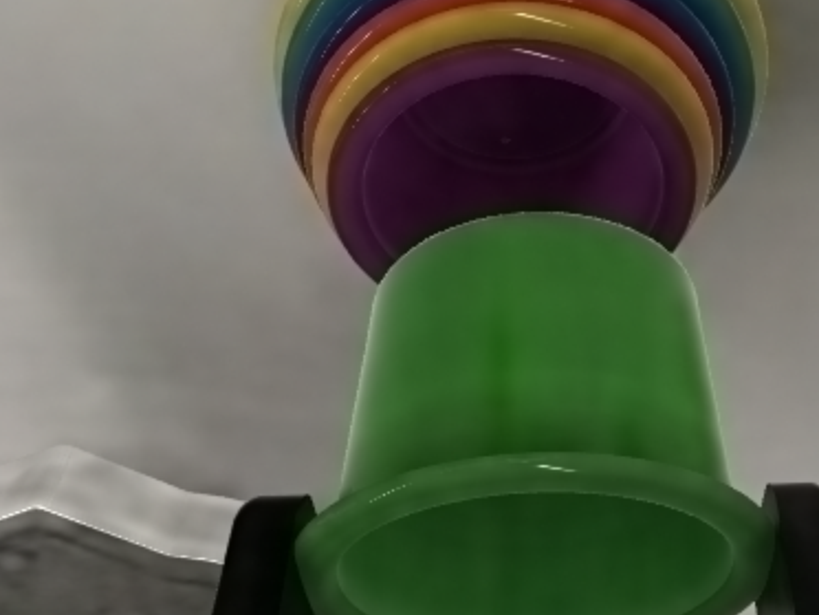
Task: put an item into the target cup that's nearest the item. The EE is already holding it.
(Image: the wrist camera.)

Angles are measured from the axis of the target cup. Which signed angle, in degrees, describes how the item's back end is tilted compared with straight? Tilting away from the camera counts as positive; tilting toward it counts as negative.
+10°

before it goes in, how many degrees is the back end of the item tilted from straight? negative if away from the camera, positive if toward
-10°

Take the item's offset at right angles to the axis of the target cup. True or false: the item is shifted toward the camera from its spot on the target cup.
True

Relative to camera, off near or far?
Near

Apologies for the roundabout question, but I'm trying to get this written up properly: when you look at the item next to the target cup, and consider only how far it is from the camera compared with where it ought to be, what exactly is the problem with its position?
It's too close to the camera

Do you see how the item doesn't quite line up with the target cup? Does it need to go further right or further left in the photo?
It needs to go further left.
